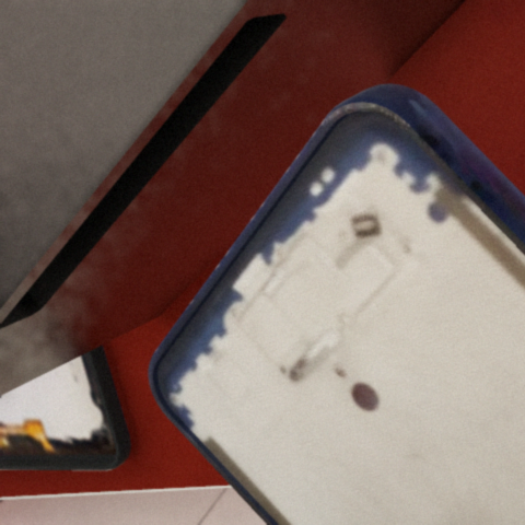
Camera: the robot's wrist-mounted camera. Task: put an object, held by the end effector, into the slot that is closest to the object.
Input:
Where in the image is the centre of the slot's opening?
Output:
(127, 188)
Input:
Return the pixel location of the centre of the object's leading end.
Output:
(242, 240)
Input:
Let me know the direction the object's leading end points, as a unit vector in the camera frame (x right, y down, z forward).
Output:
[-0.69, -0.72, 0.05]
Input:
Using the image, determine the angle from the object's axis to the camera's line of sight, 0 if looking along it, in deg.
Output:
79 degrees
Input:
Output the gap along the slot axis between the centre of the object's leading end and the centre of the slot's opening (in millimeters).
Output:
18.7 mm
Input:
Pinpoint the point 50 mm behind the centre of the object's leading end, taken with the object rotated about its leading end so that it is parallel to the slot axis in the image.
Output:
(453, 509)
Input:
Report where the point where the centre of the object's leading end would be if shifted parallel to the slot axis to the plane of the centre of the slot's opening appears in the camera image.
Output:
(166, 142)
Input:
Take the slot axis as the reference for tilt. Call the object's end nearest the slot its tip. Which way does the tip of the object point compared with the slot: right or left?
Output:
Left
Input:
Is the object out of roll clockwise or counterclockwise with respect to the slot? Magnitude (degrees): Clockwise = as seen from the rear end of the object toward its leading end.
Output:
counterclockwise, 7 degrees
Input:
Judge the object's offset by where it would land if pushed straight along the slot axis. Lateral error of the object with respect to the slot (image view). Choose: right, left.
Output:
Right
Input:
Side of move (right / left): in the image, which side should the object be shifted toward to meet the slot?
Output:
Left
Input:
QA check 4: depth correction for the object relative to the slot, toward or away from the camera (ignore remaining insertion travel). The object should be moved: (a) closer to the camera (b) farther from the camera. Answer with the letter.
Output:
b
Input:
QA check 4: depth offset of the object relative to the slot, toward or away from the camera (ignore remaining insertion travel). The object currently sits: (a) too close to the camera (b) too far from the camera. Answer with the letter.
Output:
a
